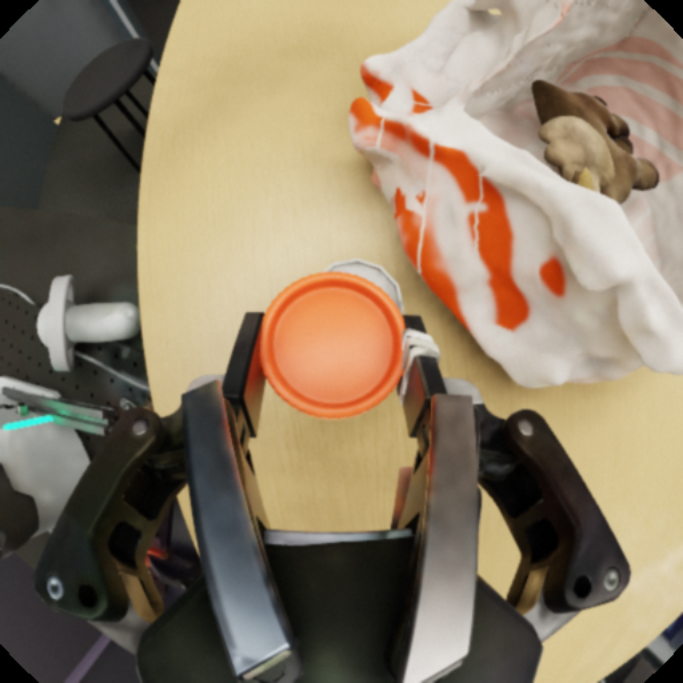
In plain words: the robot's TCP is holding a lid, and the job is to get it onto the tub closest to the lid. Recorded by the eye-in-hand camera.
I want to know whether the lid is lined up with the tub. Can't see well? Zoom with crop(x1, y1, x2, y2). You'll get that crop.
crop(160, 210, 460, 510)
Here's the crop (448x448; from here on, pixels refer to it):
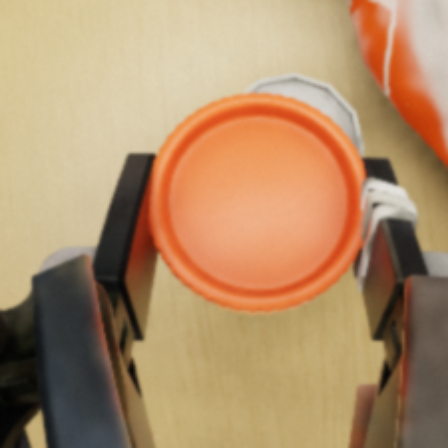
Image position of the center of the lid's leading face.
(258, 205)
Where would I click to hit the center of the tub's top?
(291, 144)
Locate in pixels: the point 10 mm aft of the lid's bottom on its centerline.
(259, 194)
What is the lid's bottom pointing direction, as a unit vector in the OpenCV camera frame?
[-0.05, 0.25, 0.97]
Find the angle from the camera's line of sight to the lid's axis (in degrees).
13°
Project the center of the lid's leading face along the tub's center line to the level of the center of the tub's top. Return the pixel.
(259, 204)
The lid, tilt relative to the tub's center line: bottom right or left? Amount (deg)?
left, 2°
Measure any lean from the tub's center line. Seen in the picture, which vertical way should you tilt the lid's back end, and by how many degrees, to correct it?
Down, 14°
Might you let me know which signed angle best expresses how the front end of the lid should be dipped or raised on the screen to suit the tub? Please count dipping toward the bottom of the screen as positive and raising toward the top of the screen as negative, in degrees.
-14°
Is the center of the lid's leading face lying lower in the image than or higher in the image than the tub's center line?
lower
